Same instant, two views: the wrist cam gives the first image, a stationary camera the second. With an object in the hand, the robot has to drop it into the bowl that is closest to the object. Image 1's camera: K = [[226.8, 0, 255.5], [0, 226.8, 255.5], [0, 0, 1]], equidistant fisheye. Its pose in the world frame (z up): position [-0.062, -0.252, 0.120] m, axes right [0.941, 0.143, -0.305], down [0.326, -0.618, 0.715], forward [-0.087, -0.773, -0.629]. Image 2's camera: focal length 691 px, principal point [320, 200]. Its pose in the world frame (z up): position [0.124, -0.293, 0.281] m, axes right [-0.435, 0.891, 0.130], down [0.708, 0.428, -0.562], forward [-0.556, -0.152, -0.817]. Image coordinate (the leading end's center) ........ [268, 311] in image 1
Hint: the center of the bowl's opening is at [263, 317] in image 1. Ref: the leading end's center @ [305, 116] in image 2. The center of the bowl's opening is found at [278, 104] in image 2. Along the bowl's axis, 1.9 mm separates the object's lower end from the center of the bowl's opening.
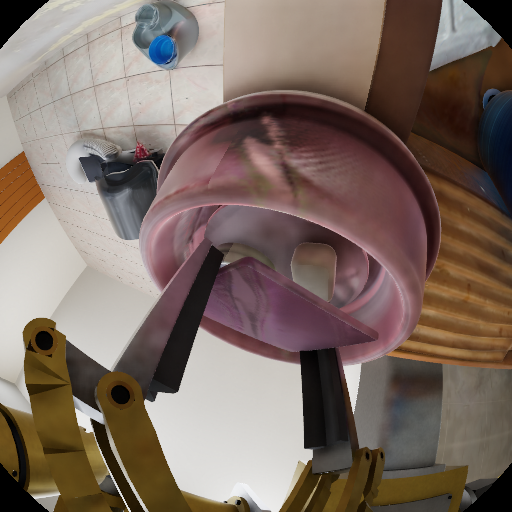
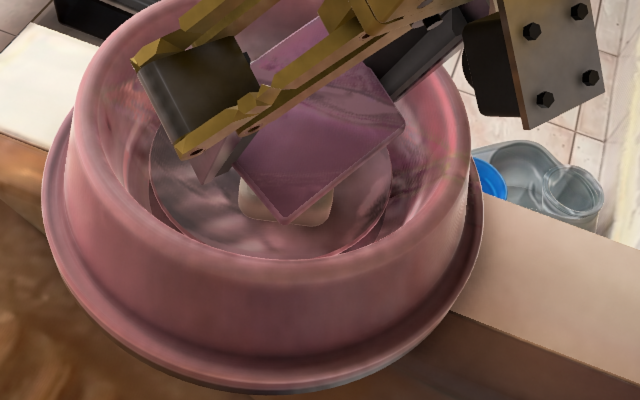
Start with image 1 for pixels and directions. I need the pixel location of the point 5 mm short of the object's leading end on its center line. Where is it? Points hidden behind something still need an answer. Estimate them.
[265, 319]
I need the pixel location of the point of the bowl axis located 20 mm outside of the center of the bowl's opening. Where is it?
[252, 348]
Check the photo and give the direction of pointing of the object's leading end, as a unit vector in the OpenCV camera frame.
[0.31, -0.72, 0.62]
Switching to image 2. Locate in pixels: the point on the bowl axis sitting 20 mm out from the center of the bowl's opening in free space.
[282, 70]
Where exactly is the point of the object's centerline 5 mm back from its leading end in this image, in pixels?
[306, 107]
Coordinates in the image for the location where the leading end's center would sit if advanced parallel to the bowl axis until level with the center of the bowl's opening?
[304, 119]
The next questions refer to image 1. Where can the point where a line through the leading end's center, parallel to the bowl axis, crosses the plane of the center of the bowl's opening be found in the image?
[269, 308]
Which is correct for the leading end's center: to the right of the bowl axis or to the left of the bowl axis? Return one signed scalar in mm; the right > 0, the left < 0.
+2
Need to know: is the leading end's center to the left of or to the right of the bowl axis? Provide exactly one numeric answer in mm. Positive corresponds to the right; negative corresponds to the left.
+2
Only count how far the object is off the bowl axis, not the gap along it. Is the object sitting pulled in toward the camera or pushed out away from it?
Pulled in toward the camera, 13 mm.
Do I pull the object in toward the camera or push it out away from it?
Push it out away from the camera, 13 mm.
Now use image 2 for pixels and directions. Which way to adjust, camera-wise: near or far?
Far.
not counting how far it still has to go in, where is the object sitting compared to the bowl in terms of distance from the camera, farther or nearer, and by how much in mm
nearer, 6 mm
